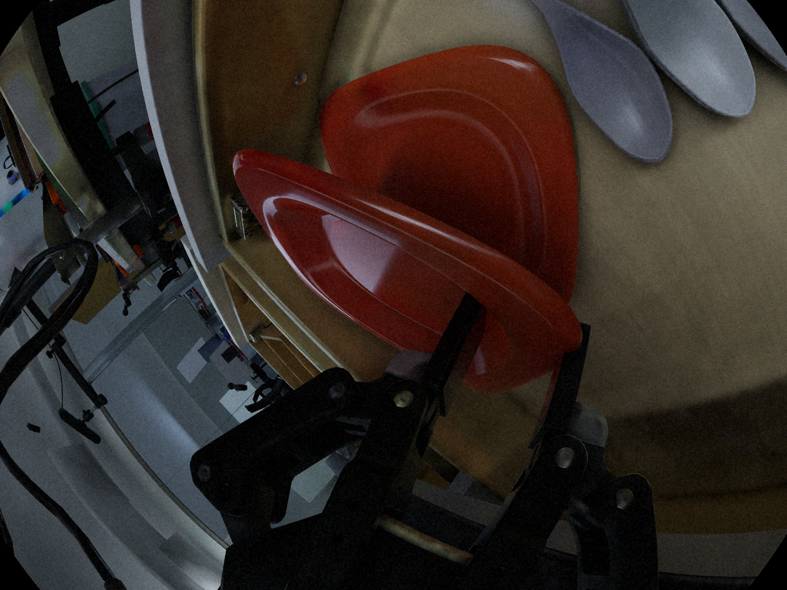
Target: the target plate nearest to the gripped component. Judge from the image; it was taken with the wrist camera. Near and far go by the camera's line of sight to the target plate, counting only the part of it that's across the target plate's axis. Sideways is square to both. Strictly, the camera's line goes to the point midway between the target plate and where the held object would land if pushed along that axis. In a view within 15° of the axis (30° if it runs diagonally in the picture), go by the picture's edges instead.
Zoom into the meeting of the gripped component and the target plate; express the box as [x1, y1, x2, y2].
[190, 0, 680, 490]
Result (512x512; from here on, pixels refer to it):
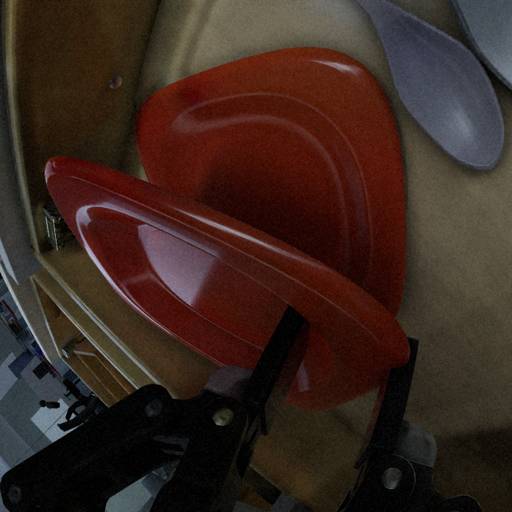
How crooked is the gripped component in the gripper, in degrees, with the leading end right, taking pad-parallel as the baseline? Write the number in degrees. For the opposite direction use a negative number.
7
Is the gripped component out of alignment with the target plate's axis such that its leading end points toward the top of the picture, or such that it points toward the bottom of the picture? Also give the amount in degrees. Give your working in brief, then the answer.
Leading end at (218, 293)
10 mm back along its center line: (206, 310)
If it were straight, that would be at (205, 307)
The difference has a component of 4.1 px toward the bottom of the picture
At about 2.25 px/mm, that's 4.1 / 2.25 = 1.8 mm
Its tail end leans asin(1.8 / 10) = 10° that way, so its leading end points toward the top of the picture
So: 10° up
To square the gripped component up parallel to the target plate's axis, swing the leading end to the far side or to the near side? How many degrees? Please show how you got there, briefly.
Leading end at (218, 293)
10 mm back along its center line: (206, 310)
If it were straight, that would be at (205, 307)
The difference has a component of 2.0 px to the far side
At about 1.09 px/mm, that's 2.0 / 1.09 = 1.8 mm
Its tail end leans asin(1.8 / 10) = 10° that way, so its leading end points to the near side
So: 10° to the far side
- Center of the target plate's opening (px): (252, 214)
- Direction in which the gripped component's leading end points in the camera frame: [0.54, -0.79, 0.31]
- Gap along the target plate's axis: 47.4 mm
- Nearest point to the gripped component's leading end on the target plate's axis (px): (195, 263)
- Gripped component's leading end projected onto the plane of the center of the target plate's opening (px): (270, 241)
